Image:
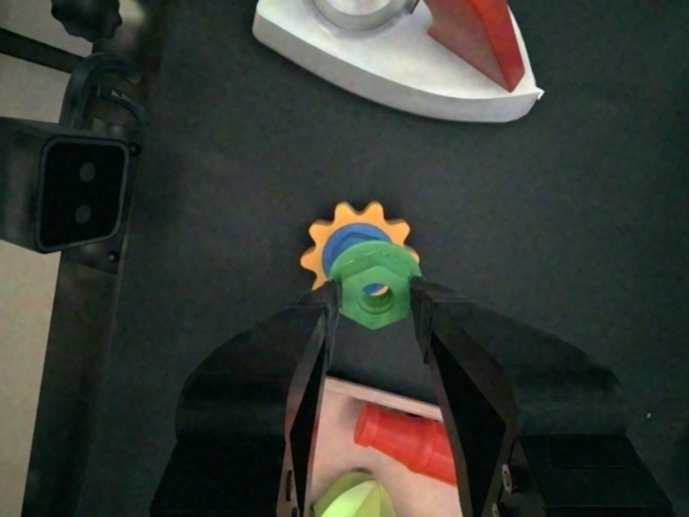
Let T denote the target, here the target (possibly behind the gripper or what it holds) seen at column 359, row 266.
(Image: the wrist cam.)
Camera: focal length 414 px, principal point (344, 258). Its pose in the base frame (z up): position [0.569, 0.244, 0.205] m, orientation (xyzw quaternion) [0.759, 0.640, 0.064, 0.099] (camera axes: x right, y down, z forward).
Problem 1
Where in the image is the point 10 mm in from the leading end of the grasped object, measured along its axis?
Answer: (375, 295)

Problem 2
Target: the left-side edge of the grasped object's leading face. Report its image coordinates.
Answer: (328, 280)

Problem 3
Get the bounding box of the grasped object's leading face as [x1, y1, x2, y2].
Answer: [328, 239, 420, 317]

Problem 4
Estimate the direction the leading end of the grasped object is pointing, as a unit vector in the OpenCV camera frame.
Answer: [0.03, -0.49, 0.87]

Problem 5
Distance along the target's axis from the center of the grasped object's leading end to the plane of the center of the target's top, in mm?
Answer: Unclear when looking along the axis: about 19 to 37 mm. A side view would help.

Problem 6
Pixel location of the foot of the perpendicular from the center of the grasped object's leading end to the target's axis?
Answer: (359, 282)

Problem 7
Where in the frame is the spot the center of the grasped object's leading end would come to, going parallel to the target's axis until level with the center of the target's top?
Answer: (372, 264)

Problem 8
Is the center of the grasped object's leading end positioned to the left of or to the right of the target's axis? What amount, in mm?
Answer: right, 5.6 mm

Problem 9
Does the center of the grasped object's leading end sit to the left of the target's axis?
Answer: no

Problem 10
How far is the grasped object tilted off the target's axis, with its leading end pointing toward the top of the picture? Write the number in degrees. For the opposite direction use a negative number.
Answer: 16

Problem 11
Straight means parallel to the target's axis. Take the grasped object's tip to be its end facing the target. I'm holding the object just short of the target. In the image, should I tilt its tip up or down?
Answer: Down

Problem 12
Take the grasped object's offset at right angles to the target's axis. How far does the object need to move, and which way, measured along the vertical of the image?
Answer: 0.8 mm toward the bottom

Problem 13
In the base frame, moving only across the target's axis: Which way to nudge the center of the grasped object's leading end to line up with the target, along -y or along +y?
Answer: -y

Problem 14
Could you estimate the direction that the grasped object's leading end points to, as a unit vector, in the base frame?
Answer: [-0.27, 0.04, -0.96]

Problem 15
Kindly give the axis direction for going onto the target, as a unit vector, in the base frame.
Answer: [0.00, 0.00, -1.00]
